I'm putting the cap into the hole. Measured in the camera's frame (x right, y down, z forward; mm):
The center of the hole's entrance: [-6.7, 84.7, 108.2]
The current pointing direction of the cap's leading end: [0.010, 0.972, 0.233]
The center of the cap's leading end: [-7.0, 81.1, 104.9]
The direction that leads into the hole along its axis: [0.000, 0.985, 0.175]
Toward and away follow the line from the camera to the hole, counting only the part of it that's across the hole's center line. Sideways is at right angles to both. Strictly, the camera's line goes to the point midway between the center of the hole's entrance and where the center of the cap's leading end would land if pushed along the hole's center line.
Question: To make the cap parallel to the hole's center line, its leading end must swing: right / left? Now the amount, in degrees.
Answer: left, 0.8°
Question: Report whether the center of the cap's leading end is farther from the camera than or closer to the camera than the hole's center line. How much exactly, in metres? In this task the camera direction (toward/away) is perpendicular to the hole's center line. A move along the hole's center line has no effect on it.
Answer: closer, 0.0025 m
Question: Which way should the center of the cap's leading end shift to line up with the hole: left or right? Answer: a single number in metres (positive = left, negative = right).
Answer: -0.0005
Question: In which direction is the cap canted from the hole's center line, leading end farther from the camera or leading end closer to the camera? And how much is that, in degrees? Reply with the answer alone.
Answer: farther, 3.3°
